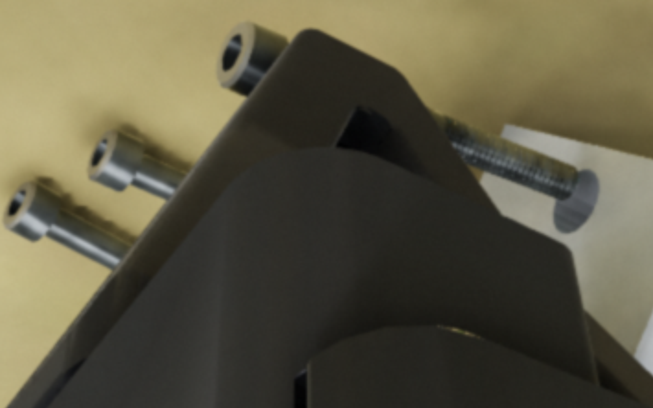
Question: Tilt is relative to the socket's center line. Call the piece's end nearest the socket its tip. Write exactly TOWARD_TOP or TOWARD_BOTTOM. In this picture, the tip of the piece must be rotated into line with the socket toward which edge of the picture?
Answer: TOWARD_BOTTOM
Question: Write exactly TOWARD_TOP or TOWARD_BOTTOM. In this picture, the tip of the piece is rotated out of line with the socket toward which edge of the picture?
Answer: TOWARD_TOP
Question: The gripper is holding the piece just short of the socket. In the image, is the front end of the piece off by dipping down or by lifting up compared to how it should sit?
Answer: up
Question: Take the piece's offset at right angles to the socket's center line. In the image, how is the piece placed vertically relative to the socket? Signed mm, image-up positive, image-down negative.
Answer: +1.7 mm
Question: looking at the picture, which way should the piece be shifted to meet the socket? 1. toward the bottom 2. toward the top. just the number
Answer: 1
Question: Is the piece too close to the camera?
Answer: No.
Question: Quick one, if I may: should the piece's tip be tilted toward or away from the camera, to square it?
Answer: Toward
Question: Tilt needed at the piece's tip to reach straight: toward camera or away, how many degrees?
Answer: Toward, 5°
